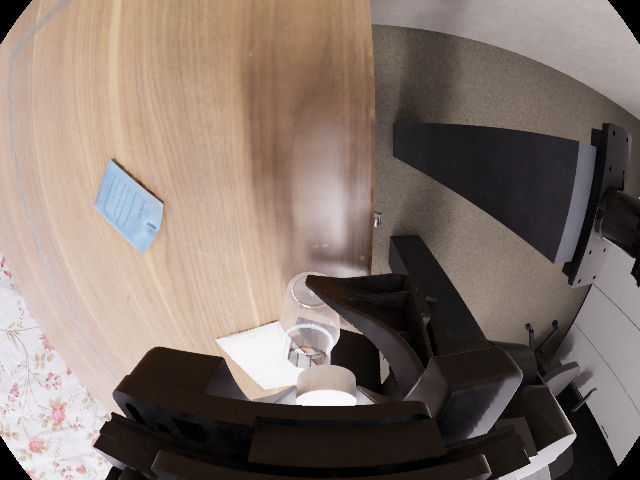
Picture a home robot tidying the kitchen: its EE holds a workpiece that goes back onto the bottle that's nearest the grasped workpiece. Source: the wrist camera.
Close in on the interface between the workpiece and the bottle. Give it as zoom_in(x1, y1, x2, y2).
zoom_in(280, 300, 400, 420)
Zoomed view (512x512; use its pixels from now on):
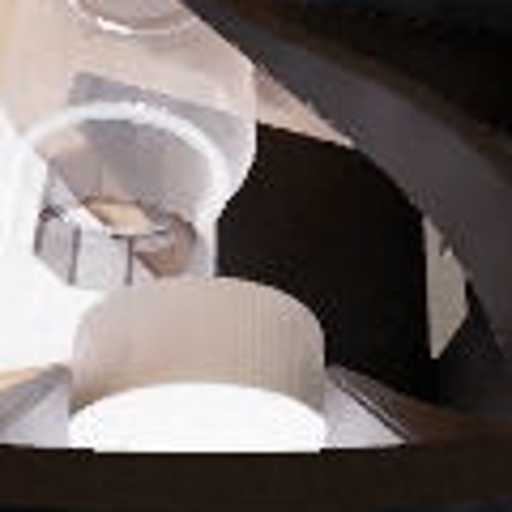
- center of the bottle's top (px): (111, 250)
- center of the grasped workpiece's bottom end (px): (197, 344)
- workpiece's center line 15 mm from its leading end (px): (197, 429)
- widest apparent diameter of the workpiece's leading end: 248 px
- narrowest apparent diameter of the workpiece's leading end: 125 px
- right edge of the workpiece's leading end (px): (321, 345)
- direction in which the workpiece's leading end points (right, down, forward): [0.02, -0.45, 0.89]
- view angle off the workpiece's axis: 58°
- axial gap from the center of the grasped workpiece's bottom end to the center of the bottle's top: 14.4 mm
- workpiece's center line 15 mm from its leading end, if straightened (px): (195, 428)
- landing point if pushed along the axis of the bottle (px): (199, 270)
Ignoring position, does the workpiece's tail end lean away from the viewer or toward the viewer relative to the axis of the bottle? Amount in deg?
away, 2°
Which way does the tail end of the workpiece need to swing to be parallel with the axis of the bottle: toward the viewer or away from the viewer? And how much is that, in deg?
toward, 2°
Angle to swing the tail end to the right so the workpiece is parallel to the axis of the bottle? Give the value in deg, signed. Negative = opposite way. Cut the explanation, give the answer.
-1
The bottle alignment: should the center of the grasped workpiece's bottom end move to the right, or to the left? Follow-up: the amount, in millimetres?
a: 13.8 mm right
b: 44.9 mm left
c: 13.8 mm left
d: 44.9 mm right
c
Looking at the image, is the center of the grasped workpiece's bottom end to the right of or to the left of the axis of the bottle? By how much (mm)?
right, 13.8 mm
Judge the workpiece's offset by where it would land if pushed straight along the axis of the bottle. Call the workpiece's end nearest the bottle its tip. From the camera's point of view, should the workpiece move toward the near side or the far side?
Toward the near side.
